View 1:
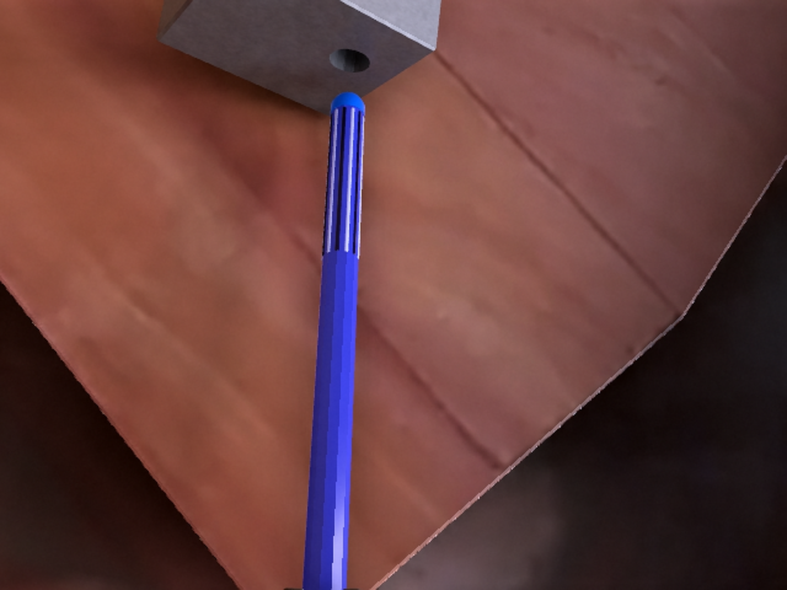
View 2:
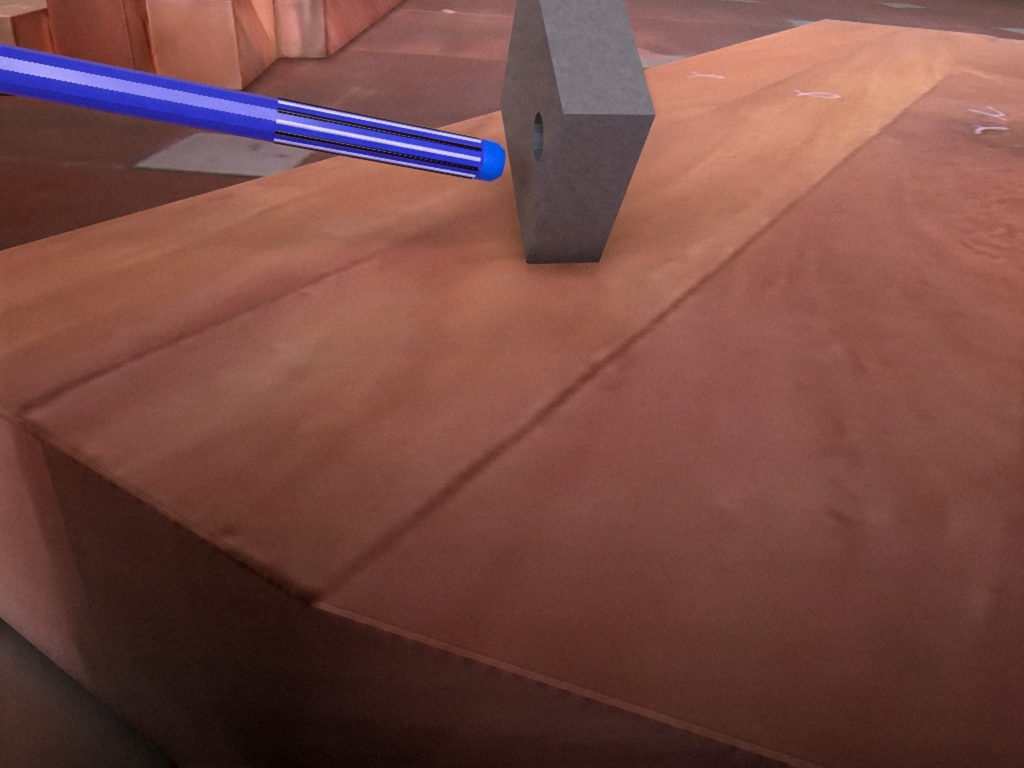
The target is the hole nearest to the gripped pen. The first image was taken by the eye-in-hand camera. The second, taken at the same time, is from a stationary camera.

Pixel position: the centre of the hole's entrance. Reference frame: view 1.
(349, 60)

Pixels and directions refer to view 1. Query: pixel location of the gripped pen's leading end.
(348, 100)

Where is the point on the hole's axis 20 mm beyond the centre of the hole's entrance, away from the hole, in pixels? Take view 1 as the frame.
(336, 152)

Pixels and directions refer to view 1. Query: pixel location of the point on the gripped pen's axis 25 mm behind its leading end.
(343, 204)

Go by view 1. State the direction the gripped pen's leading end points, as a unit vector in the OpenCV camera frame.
[0.01, -0.89, 0.46]

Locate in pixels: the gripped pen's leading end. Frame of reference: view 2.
(500, 163)

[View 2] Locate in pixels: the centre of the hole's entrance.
(538, 137)

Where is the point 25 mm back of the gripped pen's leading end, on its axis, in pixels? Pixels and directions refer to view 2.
(353, 135)

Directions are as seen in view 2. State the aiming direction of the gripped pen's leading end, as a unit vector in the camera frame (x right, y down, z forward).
[0.94, 0.09, 0.34]

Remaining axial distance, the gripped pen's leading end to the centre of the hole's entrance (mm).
6.4 mm

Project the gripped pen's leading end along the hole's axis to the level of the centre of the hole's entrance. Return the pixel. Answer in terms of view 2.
(537, 163)

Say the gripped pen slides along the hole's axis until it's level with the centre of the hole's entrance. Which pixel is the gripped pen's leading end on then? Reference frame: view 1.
(352, 72)

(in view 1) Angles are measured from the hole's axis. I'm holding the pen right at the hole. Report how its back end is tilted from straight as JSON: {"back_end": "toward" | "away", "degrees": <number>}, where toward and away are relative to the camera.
{"back_end": "toward", "degrees": 11.9}

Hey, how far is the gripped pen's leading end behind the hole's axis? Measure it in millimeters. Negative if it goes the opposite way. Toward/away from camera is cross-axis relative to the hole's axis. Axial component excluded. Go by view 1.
4.2

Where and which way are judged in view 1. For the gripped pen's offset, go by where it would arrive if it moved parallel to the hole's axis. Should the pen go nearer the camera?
Yes

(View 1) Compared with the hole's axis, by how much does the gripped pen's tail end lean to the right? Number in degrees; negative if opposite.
3.9

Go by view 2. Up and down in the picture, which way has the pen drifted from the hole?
Down

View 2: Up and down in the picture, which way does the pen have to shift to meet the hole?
Up

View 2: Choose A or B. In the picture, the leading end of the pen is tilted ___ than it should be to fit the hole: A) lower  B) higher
A
